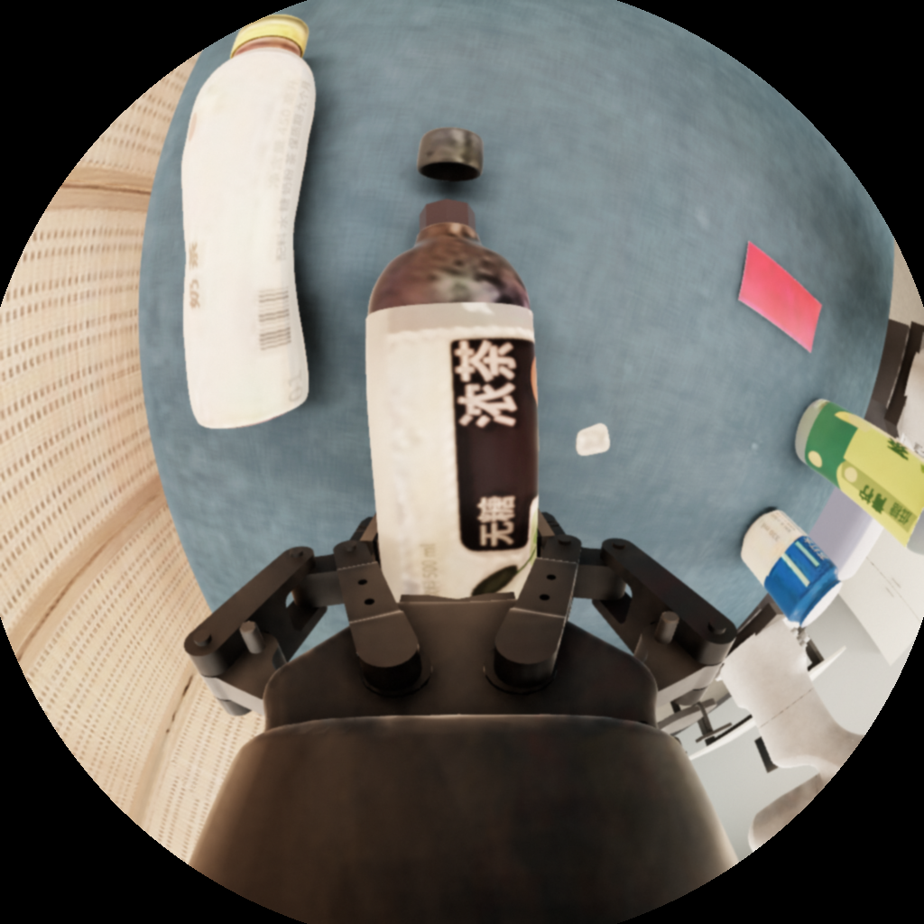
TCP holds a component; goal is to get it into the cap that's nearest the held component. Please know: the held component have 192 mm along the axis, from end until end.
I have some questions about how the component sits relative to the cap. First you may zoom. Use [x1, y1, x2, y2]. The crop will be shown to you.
[320, 150, 590, 420]
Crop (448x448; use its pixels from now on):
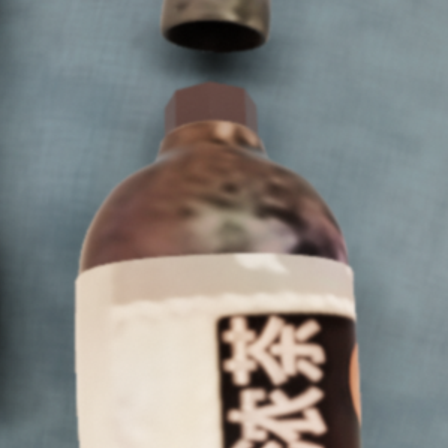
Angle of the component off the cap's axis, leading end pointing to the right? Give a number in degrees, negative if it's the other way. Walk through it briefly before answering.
Leading end at [210, 106]
50 mm back along its center line: [215, 282]
If it were straight, that would be at [197, 289]
The difference has a component of 16.7 px to the right
At about 4.05 px/mm, that's 16.7 / 4.05 = 4.1 mm
Its rear end leans asin(4.1 / 50) = 5° that way, so its leading end points to the left
=> -5
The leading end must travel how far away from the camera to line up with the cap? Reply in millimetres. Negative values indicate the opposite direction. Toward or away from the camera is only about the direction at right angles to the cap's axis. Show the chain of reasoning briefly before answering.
Leading end at [210, 106], cap at [214, 36]
Gap along the axis ≈ 20.8 mm
Pushed straight in, it lands at [216, 36]
Its miss has a component of 0.5 px nearer to the camera
Scale that way ≈ 1.29 px/mm
Offset = 0.5 / 1.29 = 0.4 mm
=> 0.4
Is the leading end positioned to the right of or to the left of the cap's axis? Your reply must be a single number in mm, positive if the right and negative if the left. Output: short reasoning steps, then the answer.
Leading end at [210, 106], cap at [214, 36]
Gap along the axis ≈ 20.8 mm
Pushed straight in, it lands at [216, 36]
Its miss has a component of 2.2 px to the right
Scale that way ≈ 3.92 px/mm
Offset = 2.2 / 3.92 = 0.6 mm
=> 0.6
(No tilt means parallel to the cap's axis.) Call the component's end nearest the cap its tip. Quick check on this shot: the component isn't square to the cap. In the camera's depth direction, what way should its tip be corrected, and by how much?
Toward the camera, 19°
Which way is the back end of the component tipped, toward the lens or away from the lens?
Toward the lens
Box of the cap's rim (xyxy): [167, 19, 262, 51]
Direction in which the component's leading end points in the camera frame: [-0.03, -0.99, -0.15]
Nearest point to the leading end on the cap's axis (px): [208, 106]
